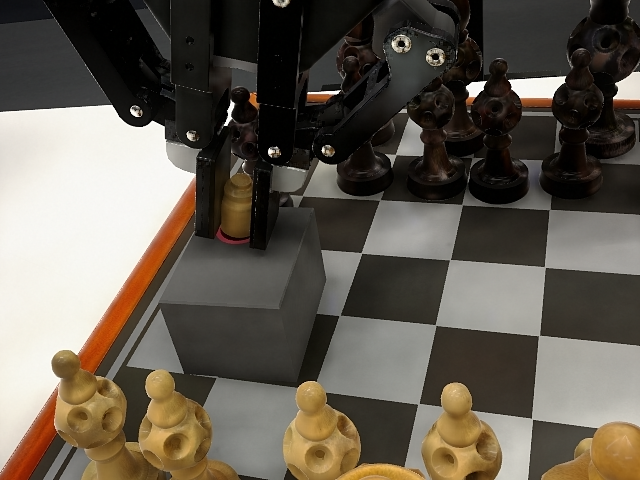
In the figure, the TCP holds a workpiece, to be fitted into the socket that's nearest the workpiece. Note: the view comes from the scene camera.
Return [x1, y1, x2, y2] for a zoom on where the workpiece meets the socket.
[180, 170, 290, 280]
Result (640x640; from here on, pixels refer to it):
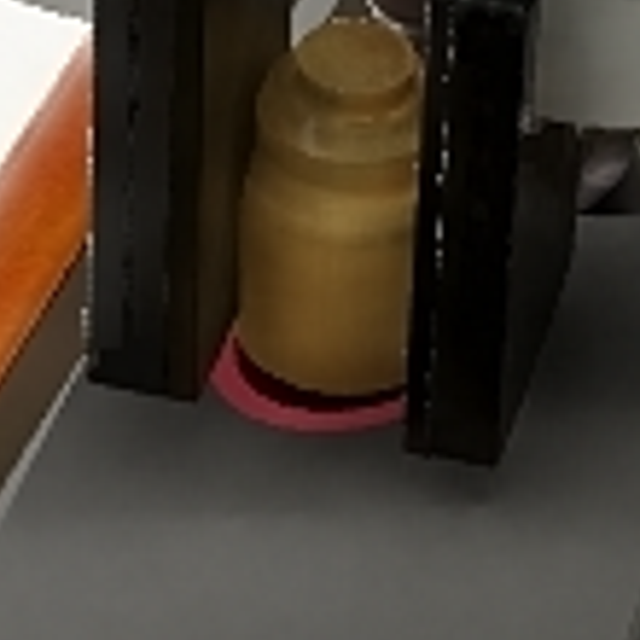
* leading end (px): x=341, y=328
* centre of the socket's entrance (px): x=359, y=330
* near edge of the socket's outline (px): x=378, y=405
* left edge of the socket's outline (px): x=234, y=361
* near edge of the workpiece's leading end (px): x=356, y=401
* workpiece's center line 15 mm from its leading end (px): x=350, y=155
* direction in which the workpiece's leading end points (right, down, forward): [-0.11, 0.73, 0.67]
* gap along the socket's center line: 2.0 mm
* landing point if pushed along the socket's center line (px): x=347, y=351
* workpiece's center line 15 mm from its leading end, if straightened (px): x=295, y=147

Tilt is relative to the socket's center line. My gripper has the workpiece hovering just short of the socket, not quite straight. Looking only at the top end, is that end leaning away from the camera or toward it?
Toward the camera.

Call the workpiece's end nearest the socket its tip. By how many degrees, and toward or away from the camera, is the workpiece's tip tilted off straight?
6.6 degrees, away from the camera.

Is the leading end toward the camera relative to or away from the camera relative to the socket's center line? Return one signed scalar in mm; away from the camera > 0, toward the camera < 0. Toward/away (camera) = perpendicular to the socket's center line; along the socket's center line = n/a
-2.0

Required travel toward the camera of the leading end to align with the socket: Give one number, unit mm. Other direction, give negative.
-2.0
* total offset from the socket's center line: 2.3 mm
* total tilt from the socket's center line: 14.4°
